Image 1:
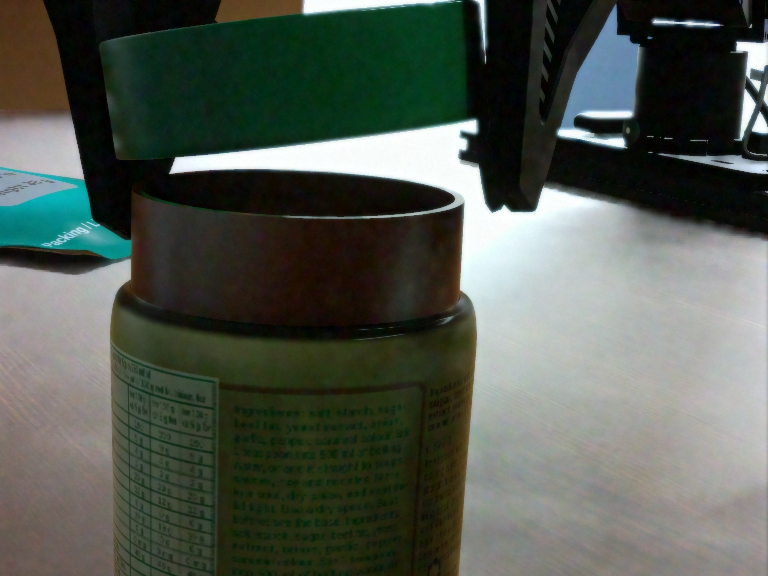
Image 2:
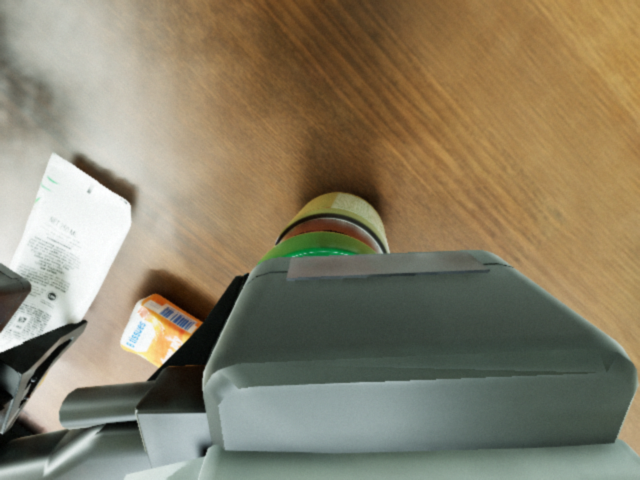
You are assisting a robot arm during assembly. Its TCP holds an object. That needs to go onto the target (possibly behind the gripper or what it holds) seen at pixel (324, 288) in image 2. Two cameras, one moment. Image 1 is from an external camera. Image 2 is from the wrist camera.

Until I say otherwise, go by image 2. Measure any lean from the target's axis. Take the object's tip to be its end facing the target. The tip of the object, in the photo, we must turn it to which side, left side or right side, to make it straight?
right
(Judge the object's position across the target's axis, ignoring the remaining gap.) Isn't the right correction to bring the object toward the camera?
Yes
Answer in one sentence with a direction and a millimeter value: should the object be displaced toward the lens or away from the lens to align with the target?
It should be displaced 1.2 mm toward the lens.
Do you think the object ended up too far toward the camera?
No
